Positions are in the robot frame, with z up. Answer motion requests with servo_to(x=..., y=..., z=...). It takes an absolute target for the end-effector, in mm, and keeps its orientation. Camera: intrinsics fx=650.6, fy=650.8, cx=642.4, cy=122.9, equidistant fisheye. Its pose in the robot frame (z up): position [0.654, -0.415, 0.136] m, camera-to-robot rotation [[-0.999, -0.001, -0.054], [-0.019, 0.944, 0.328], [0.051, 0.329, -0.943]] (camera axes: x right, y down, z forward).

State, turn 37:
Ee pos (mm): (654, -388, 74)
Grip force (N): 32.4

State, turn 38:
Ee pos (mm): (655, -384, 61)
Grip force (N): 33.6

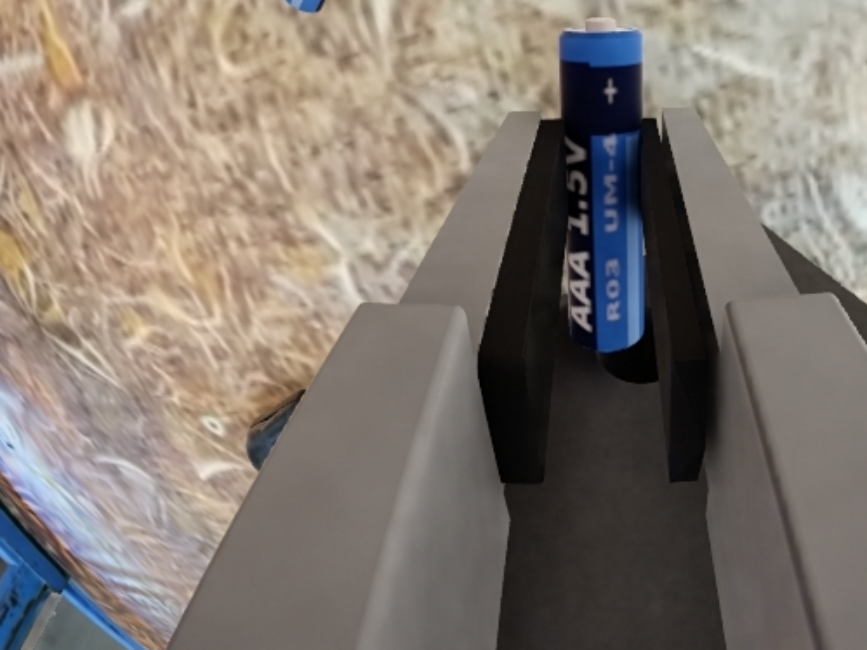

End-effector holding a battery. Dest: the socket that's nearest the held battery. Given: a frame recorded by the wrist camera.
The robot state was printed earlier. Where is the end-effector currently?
(655, -384, 61)
